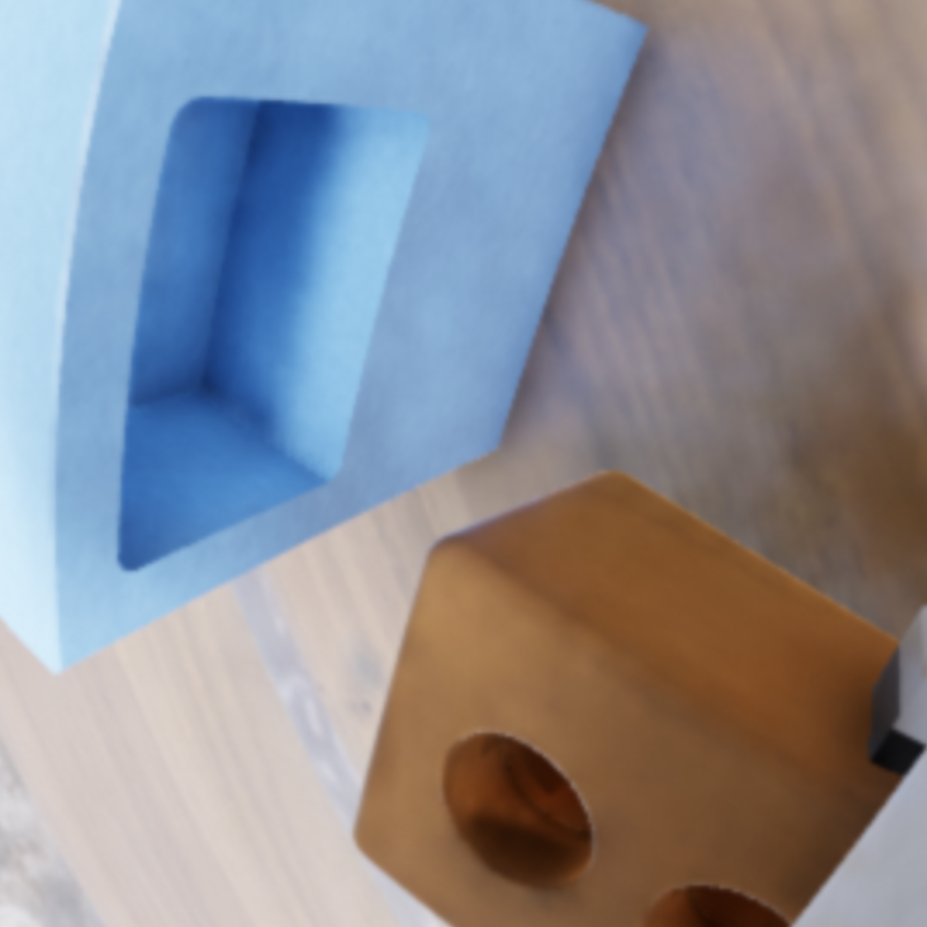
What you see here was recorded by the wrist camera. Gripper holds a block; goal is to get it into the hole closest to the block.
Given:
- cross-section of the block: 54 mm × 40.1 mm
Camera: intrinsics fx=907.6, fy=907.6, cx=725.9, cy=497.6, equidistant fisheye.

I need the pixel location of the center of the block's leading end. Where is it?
(470, 652)
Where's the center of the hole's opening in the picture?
(269, 330)
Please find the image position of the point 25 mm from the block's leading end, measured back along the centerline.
(618, 758)
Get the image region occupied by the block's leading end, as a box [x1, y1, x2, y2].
[342, 461, 605, 840]
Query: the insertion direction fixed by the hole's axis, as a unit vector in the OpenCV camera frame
[-0.87, -0.46, 0.15]
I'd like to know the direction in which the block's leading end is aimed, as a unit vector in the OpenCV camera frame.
[-0.83, -0.51, 0.22]
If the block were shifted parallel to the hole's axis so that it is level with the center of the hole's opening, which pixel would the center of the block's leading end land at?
(284, 528)
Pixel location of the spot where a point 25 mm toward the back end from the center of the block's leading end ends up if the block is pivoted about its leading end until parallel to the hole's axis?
(627, 747)
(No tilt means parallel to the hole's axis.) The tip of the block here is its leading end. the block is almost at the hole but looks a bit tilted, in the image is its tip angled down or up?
its tip is angled up.
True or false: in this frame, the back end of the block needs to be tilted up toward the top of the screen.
True
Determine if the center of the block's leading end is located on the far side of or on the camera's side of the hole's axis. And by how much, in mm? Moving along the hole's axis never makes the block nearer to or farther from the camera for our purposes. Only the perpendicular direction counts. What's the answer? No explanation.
28.4 mm to the far side
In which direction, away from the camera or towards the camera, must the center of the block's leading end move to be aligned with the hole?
towards
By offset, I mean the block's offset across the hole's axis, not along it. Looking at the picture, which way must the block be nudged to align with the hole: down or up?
Up
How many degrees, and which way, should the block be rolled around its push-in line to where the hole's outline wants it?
2° counterclockwise.
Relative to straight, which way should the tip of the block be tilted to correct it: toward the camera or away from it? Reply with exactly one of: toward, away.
toward
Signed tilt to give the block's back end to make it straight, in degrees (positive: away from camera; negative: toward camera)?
+3°
